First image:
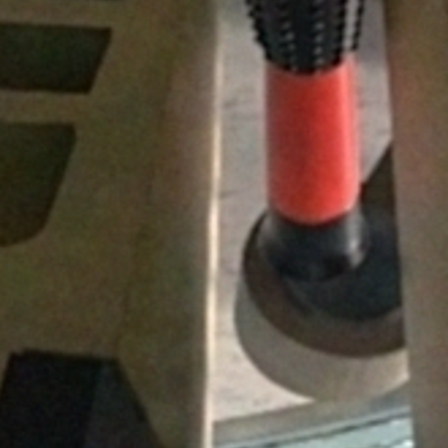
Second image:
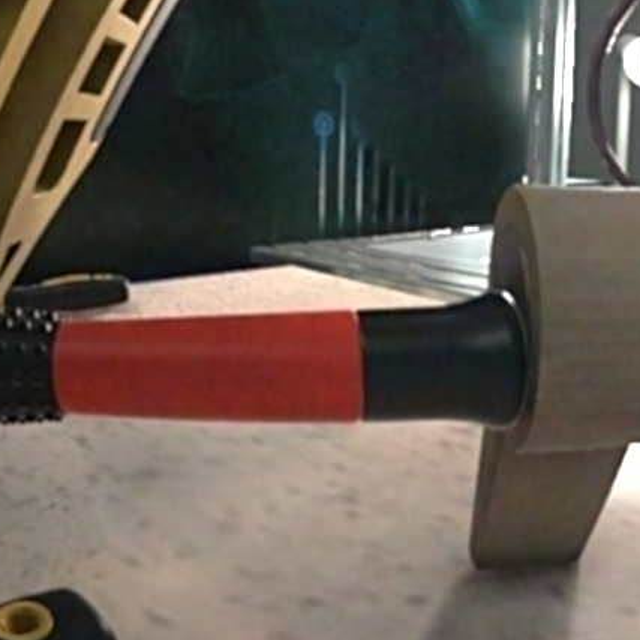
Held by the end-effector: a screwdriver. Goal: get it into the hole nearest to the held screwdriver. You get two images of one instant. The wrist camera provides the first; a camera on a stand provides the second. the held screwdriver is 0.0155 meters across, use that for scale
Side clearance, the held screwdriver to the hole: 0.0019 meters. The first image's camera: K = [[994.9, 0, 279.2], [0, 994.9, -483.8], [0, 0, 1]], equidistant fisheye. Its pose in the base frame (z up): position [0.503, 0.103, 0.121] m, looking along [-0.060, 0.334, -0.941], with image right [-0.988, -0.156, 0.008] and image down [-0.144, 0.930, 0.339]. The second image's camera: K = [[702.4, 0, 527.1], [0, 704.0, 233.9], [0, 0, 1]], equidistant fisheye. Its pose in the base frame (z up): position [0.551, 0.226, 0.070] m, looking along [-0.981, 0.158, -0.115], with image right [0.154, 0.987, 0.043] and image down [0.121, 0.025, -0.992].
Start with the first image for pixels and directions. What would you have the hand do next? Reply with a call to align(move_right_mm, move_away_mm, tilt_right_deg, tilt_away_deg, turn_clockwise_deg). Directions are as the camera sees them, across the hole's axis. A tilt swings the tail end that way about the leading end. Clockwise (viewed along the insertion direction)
align(6.2, -1.8, 7, 2, 0)
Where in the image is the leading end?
(314, 243)
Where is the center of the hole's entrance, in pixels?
(352, 264)
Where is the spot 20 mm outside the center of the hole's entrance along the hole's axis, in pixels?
(373, 198)
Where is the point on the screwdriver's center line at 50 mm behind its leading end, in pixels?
(307, 34)
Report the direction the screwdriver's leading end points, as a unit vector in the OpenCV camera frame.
[0.04, 0.94, 0.34]
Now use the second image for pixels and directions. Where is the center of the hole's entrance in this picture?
(509, 318)
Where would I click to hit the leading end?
(510, 359)
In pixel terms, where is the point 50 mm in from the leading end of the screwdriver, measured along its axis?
(54, 367)
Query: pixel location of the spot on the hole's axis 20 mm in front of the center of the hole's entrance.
(338, 318)
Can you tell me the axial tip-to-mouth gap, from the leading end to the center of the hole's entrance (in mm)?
0.8 mm
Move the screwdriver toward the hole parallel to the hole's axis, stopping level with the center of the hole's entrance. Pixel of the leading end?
(517, 359)
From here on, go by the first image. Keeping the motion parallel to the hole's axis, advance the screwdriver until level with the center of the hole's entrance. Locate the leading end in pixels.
(313, 245)
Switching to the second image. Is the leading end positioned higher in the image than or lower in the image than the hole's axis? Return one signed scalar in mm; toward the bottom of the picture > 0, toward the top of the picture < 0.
4.7
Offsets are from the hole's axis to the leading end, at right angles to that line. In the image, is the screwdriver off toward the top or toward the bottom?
Bottom
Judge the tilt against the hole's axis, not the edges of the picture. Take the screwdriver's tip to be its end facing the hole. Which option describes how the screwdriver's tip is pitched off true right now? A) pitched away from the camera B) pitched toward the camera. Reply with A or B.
A
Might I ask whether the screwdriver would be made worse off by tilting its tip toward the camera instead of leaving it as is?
No
